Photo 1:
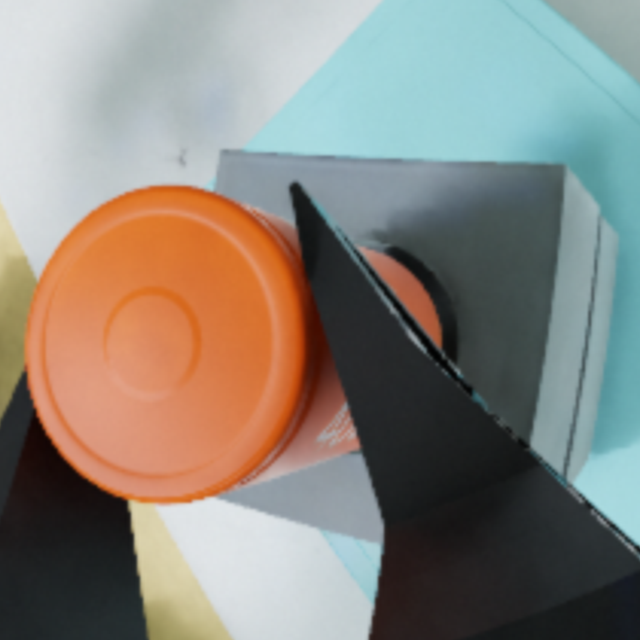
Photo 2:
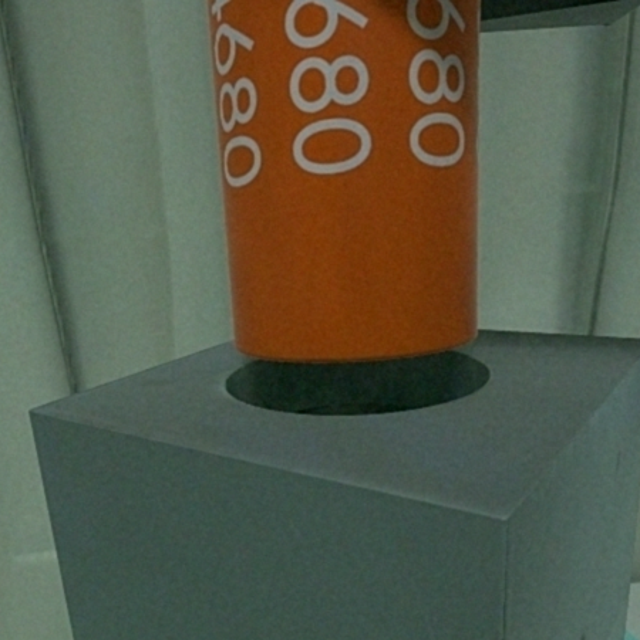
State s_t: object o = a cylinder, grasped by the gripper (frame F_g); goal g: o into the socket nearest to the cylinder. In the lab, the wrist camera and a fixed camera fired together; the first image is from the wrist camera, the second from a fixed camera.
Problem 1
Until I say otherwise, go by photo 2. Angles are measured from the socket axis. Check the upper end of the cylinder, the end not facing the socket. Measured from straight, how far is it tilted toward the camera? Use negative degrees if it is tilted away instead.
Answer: -4°

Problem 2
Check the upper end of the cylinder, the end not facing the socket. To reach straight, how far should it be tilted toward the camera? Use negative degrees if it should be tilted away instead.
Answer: 4°

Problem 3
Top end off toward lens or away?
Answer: away
